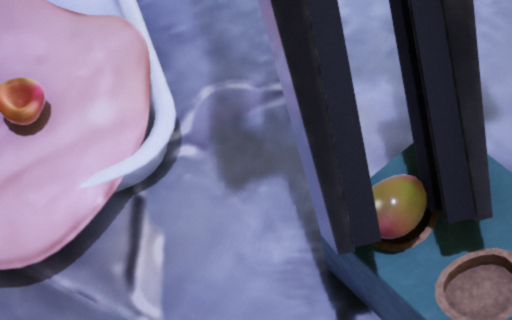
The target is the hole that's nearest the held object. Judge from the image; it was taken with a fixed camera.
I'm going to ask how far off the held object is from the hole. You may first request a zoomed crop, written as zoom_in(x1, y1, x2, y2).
zoom_in(300, 150, 470, 320)
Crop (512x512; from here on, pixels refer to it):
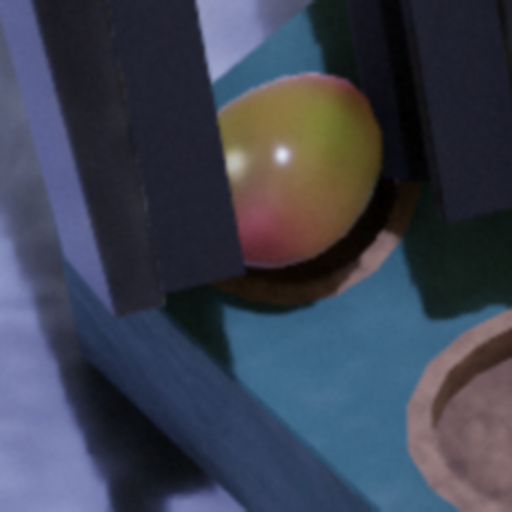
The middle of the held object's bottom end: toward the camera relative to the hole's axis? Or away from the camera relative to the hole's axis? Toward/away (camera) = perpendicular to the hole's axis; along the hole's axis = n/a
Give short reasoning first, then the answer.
Bottom at x=285, y=177, hole at x=295, y=190
Gap along the axis ≈ 11.0 mm
Pushed straight in, it lands at x=289, y=236
Its miss has a component of 46.3 px toward the camera
Scale that way ≈ 8.89 px/mm
Offset = 46.3 / 8.89 = 5.2 mm
Answer: toward
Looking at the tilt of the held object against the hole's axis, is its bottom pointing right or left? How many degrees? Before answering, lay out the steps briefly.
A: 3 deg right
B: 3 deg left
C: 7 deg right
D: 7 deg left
Bottom at x=285, y=177
10 mm back along its center line: x=267, y=131
If it were straight, that would be at x=281, y=120
The difference has a component of 14.7 px left
At about 11.13 px/mm, that's 14.7 / 11.13 = 1.3 mm
Its back end leans asin(1.3 / 10) = 7° that way, so its bottom points right
Answer: C
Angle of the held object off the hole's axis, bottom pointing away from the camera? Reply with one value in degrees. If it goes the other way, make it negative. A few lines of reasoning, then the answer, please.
If it were straight, the held object would be seen about 31° from end-on
It's seen about 26° from end-on
Its back end leans 31 - 26 = 5° toward the camera, so its bottom points away from the camera
Answer: 5
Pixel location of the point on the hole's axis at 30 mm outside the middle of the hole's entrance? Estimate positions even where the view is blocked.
x=283, y=16
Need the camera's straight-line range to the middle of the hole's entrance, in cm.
28.8 cm
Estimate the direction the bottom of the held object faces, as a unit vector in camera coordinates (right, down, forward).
[0.29, 0.46, 0.84]
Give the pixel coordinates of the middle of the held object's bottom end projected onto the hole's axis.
x=291, y=130
